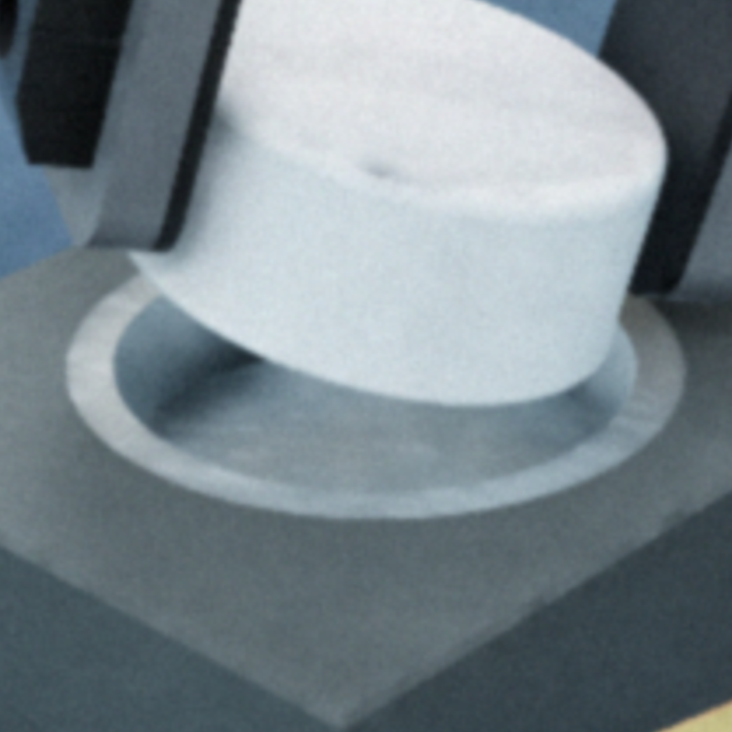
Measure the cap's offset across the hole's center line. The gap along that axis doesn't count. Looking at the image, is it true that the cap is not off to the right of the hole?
Yes
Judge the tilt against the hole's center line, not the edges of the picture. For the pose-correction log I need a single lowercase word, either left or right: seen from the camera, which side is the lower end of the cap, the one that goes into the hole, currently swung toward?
left
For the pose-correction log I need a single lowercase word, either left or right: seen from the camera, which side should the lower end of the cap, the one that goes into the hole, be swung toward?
right
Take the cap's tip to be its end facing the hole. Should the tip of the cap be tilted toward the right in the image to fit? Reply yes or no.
yes
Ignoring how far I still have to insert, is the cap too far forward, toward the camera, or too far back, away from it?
It's too far back.
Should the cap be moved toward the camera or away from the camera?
toward the camera
